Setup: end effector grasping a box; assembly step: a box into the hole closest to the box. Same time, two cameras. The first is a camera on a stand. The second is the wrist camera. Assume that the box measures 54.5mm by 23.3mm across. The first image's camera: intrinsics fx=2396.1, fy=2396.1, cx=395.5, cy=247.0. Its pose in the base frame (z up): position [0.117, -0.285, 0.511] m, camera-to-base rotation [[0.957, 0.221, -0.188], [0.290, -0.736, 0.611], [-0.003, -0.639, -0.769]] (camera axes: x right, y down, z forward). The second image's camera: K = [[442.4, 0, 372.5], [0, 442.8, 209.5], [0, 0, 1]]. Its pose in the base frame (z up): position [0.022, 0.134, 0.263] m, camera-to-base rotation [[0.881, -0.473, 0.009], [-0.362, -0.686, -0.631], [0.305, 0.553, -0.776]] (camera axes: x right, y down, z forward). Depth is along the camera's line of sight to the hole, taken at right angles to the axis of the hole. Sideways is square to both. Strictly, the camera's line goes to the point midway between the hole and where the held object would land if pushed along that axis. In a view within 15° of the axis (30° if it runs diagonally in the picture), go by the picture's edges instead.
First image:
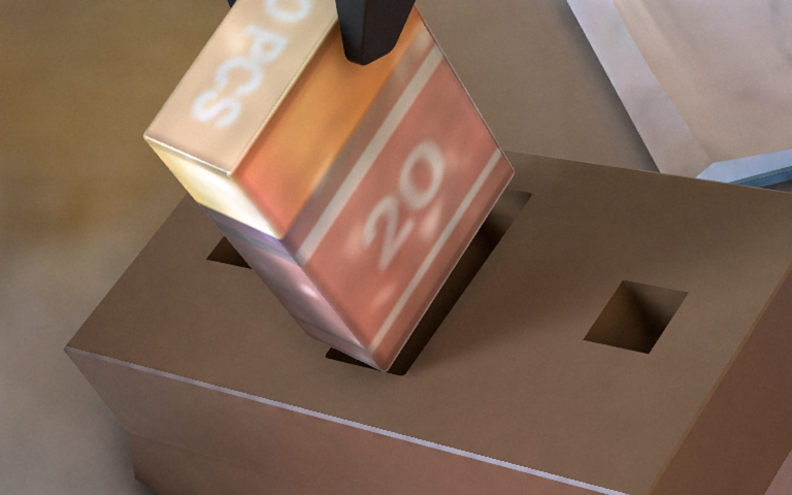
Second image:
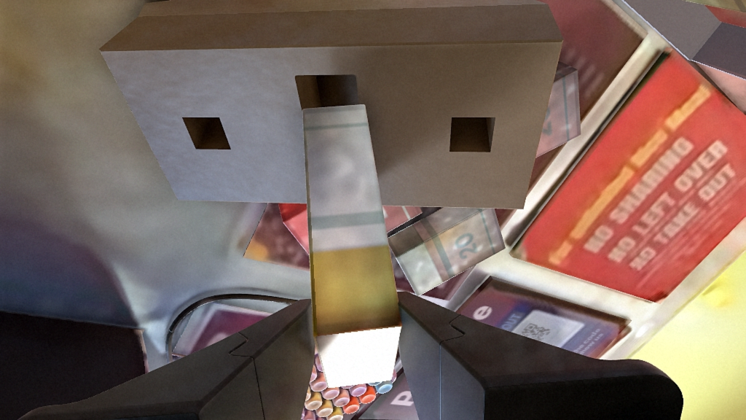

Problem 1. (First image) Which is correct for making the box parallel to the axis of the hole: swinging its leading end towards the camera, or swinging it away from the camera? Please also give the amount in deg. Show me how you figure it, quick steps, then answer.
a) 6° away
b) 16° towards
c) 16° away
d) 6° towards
Leading end at (411, 252)
50 mm back along its center line: (328, 136)
If it were straight, that would be at (311, 91)
The difference has a component of 38.6 px towards the camera
At about 2.71 px/mm, that's 38.6 / 2.71 = 14.2 mm
Its tail end leans asin(14.2 / 50) = 16° that way, so its leading end points away from the camera
Answer: b

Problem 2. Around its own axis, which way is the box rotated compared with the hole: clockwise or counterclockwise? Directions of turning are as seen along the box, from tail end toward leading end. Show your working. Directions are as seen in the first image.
Across its leading end, its midline runs from (345, 354) to (475, 154)
Matched to the hole, that would run from (353, 357) to (466, 151)
So it's rolled about 5° clockwise
Answer: clockwise

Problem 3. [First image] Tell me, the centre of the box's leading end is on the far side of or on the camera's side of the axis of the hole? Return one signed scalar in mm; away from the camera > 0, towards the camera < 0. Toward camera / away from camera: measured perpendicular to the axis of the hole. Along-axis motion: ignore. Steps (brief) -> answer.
The first image: leading end at (411, 252), hole at (429, 274)
The second image: leading end at (337, 156), hole at (334, 134)
Let g be the gap along the axis, d the offset away from the first image's camera, and s the offset to the right in the first image
s ≈ -0.9 mm
In the first image it looks 6.2 mm out along the axis: 0.78 g + 0.62 d = 6.2
In the second image it looks 3.8 mm across the axis (right is positive): -0.98 d + 0.22 s = 3.8
Solving: g = 11.2 mm, d = -4.1 mm
Answer: -4.1

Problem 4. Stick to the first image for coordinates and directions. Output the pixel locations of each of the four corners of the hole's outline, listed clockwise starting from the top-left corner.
(453, 179), (533, 193), (403, 376), (323, 357)

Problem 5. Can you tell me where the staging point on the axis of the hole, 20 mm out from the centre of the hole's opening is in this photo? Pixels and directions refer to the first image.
(391, 214)

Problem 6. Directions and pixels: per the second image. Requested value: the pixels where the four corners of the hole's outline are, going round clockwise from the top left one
(294, 75), (355, 74), (367, 183), (316, 182)

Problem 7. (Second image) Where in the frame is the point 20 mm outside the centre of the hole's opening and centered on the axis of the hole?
(325, 163)

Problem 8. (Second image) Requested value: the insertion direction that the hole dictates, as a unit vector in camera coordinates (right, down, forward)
[0.11, -0.70, 0.70]

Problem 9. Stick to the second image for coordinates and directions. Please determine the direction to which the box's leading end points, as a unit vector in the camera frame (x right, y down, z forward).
[-0.12, -0.81, 0.57]

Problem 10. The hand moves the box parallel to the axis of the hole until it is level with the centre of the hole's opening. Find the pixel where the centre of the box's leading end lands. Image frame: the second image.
(341, 140)

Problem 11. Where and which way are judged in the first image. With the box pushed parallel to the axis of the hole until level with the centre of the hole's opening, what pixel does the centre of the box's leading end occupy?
(431, 286)

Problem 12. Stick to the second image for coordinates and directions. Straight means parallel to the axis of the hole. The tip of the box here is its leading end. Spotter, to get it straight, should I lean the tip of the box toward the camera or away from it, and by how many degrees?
Away from the camera, 6°
